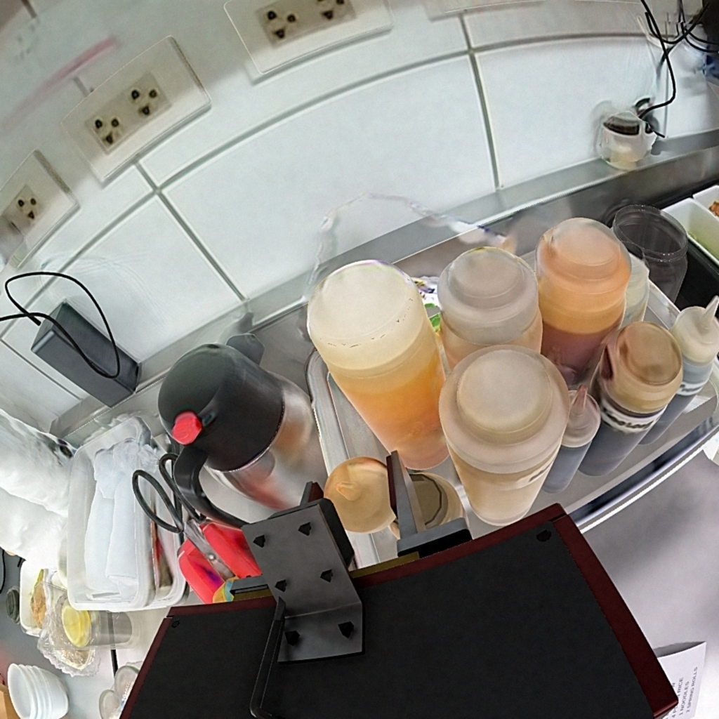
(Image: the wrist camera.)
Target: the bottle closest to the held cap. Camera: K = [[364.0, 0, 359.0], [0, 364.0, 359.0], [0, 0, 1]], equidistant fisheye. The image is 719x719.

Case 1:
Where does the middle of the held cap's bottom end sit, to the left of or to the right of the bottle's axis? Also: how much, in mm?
Left, 20.6 mm
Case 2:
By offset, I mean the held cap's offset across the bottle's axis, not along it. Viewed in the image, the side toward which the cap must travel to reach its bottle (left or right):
Right
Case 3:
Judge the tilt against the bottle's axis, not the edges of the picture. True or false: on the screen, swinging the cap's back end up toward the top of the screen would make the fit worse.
False
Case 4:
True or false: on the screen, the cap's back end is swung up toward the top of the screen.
False
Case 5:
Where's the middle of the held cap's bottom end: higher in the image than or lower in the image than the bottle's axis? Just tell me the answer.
Lower
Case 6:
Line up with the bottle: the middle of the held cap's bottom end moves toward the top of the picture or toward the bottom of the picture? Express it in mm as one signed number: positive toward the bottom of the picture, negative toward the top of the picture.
-1.7
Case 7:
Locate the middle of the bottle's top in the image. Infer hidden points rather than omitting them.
(413, 500)
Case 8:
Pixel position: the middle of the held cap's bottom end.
(367, 496)
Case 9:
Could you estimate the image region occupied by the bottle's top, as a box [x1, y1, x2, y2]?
[385, 473, 441, 528]
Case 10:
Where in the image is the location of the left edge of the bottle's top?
(385, 503)
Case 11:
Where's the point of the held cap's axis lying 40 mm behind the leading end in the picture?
(339, 486)
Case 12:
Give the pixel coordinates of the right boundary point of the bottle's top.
(442, 497)
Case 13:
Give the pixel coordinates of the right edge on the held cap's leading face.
(403, 493)
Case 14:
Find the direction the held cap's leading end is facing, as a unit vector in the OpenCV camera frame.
[0.34, 0.46, 0.82]
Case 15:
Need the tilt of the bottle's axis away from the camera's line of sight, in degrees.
17 degrees
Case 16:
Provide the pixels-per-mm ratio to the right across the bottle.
1.6
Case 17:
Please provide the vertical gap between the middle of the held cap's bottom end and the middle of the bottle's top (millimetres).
28.2 mm
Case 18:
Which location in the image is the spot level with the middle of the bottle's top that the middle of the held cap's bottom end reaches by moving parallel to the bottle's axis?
(381, 506)
